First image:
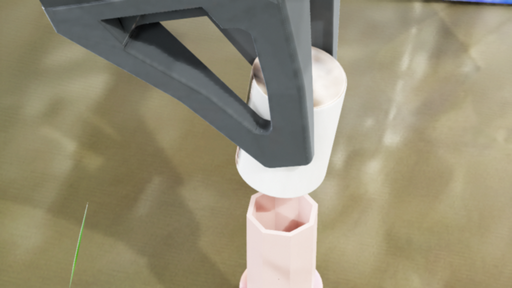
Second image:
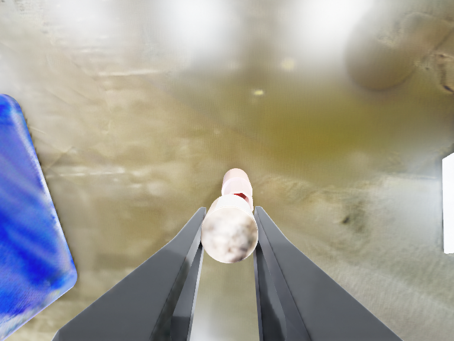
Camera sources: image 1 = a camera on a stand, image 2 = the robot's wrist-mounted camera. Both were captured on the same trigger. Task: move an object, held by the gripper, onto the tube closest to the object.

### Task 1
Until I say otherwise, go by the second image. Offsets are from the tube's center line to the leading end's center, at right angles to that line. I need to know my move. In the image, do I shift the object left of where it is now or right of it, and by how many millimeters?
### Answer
Right of it, 5 mm
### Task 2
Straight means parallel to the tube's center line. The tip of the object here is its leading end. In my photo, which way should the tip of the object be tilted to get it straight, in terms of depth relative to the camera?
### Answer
Toward the camera
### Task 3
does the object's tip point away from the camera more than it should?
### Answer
yes
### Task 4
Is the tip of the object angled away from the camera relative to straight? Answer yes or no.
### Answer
yes
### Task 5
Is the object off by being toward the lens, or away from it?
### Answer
Away from the lens, 2 mm.
